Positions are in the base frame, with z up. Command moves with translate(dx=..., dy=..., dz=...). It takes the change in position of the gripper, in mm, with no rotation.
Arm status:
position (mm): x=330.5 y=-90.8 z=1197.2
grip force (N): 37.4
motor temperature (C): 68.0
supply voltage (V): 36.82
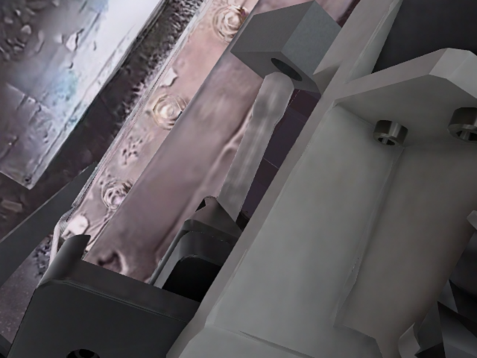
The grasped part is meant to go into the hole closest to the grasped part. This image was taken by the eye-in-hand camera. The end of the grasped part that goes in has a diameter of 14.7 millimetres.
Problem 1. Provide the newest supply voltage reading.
36.82 V

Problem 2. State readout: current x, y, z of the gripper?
x=330.5 y=-90.8 z=1197.2
